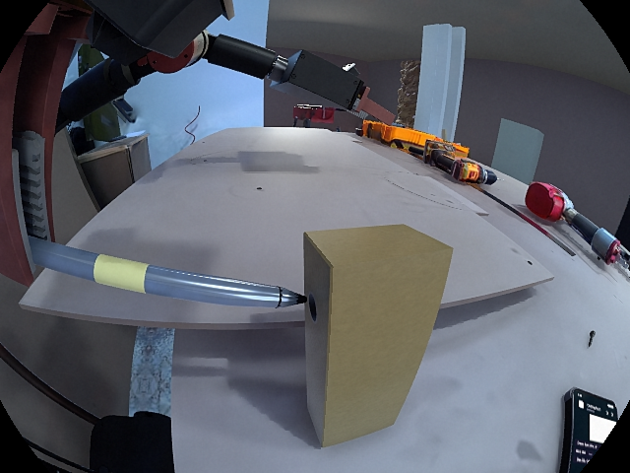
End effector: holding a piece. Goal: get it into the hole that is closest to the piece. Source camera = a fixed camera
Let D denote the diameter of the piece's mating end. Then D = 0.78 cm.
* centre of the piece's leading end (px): (305, 299)
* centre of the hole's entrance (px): (312, 307)
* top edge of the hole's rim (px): (310, 293)
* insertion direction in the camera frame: [0.96, -0.08, 0.26]
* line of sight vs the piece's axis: 67 degrees
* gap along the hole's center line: 1.3 mm
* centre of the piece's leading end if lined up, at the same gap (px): (308, 308)
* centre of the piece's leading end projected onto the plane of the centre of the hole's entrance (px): (309, 299)
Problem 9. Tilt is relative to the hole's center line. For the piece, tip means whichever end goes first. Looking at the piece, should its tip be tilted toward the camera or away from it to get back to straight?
toward
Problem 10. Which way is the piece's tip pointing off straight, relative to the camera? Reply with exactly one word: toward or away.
away
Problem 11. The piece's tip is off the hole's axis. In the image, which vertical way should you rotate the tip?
Up
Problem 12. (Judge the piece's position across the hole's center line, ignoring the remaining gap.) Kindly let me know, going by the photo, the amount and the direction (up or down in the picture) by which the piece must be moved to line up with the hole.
Down, 2.9 mm
